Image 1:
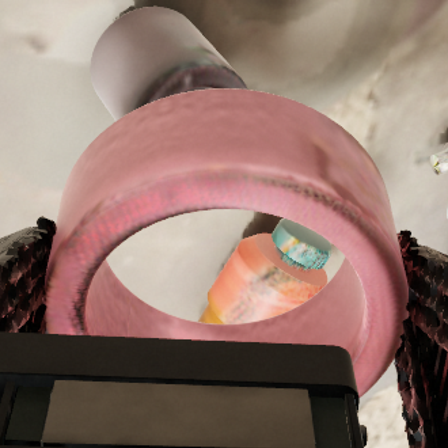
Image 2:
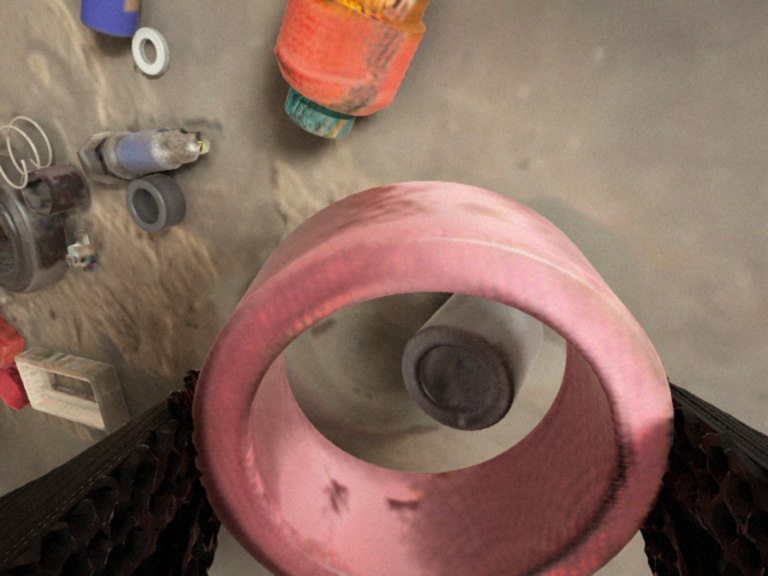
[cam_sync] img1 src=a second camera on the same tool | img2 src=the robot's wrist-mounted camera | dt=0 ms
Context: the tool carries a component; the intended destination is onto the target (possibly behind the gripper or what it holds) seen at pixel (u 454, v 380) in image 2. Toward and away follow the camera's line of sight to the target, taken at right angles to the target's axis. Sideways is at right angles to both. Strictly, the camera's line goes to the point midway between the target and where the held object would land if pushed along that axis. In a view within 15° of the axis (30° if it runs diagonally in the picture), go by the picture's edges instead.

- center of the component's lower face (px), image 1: (225, 230)
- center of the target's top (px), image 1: (195, 122)
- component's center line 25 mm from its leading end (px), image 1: (226, 309)
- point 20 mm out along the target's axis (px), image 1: (235, 172)
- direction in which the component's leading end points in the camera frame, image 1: [-0.03, -0.63, 0.78]
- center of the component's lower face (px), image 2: (423, 360)
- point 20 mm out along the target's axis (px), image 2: (418, 429)
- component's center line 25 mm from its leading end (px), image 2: (426, 444)
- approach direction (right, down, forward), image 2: [0.46, -0.36, 0.81]
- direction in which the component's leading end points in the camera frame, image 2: [0.04, -0.40, 0.92]
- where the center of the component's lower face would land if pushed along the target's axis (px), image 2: (457, 320)
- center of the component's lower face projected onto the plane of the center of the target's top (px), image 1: (190, 182)

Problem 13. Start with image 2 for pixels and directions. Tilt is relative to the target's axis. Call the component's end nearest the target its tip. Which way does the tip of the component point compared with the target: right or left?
Left

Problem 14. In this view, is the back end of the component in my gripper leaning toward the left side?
No

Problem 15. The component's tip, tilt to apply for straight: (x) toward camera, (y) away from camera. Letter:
x

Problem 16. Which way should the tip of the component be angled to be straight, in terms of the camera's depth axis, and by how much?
Toward the camera, 13°

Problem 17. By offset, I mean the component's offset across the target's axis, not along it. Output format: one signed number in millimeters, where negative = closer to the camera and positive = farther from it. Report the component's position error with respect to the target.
-13.6

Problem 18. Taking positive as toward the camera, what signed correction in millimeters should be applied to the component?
-13.6 mm

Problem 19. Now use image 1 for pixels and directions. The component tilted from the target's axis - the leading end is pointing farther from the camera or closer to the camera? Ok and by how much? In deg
farther, 14°

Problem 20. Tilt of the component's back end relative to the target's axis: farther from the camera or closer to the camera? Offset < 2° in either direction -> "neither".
closer
